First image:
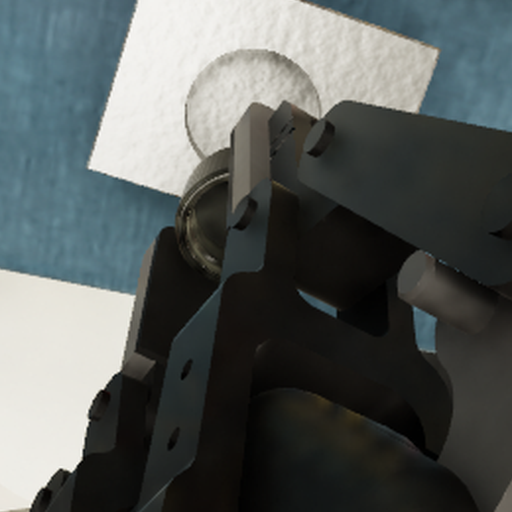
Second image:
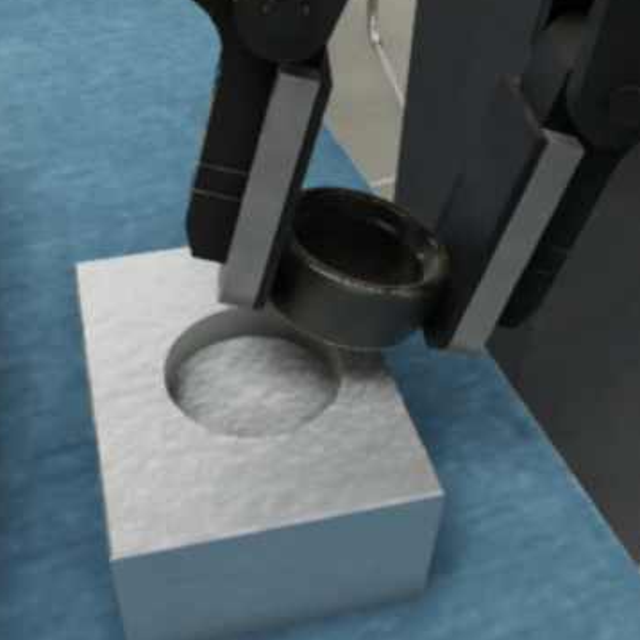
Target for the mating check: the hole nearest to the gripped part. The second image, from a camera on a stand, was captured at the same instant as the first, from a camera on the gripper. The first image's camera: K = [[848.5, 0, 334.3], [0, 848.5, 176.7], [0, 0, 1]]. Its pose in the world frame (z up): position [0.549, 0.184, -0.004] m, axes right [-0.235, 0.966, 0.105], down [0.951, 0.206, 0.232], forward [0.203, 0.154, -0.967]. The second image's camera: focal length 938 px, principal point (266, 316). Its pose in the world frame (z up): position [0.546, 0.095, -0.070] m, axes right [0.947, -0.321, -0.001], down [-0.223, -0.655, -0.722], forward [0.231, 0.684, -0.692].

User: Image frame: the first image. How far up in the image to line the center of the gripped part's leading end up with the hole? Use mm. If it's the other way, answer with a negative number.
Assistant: 15.6

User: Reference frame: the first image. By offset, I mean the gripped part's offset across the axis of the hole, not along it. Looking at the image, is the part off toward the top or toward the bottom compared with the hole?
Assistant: It's off toward the bottom of the image.

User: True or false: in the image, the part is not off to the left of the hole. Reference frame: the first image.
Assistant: False

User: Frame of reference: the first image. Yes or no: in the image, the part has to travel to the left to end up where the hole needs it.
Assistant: No

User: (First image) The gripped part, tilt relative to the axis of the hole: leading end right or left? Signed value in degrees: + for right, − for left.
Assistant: 3

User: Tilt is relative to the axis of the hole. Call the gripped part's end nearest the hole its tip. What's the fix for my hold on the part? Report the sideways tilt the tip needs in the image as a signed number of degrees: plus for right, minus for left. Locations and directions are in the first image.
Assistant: -3°

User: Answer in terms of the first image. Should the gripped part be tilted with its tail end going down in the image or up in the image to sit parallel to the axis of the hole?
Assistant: Up

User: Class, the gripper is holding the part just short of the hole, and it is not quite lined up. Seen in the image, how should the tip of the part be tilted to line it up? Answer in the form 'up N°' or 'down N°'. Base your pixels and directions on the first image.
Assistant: down 15°

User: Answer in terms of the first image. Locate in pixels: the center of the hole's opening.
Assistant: (253, 117)

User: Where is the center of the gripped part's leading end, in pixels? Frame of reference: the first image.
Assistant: (250, 200)

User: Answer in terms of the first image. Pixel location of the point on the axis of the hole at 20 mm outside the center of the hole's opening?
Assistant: (255, 135)

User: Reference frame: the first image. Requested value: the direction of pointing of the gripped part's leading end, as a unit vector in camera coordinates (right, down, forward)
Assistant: [-0.04, -0.48, 0.88]

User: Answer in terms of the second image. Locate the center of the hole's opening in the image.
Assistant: (253, 367)

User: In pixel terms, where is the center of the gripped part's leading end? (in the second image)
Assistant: (340, 297)

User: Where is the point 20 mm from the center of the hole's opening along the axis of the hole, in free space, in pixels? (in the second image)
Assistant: (251, 272)

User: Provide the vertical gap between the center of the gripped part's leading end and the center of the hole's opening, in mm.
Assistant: 8.3

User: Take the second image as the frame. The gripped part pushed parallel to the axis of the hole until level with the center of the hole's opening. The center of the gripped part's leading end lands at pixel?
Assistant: (337, 334)

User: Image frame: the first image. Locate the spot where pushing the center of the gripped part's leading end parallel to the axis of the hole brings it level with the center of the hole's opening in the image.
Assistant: (250, 190)
